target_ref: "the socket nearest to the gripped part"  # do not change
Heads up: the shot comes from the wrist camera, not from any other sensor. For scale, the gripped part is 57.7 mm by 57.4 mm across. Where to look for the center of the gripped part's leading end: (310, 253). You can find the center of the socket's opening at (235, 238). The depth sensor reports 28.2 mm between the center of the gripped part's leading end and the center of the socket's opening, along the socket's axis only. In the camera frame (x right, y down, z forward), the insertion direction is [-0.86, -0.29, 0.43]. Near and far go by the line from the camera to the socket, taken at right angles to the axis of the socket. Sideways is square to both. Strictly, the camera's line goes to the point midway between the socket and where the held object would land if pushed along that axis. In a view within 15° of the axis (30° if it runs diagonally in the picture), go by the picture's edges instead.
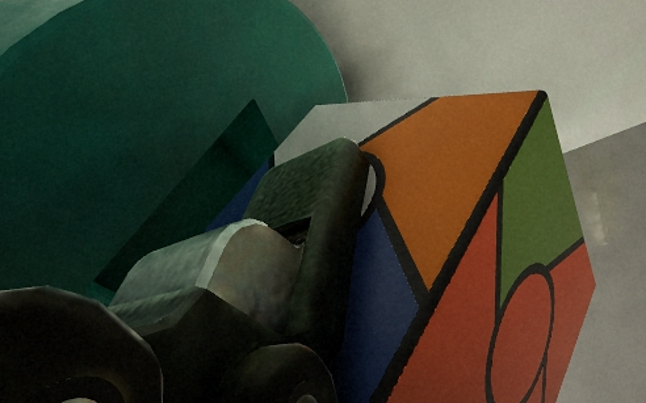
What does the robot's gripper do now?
Tilt the gripped part's rear end 23° away from the viewer, pivoting on its leading end. Shift the gripped part 5 mm toward the bottom of the picture and 4 mm away from the viewer. Then slide it straight in.
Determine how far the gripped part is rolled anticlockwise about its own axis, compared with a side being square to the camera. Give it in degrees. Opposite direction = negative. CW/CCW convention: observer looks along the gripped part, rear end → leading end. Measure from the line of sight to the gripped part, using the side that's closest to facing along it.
-18
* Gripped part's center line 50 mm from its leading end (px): (480, 323)
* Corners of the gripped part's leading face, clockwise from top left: (314, 103), (405, 232), (307, 390), (149, 287)
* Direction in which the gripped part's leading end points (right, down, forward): [-0.67, -0.11, 0.74]
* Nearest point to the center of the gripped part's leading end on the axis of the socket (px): (308, 273)
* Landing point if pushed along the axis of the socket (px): (236, 219)
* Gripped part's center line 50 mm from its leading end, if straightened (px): (498, 337)
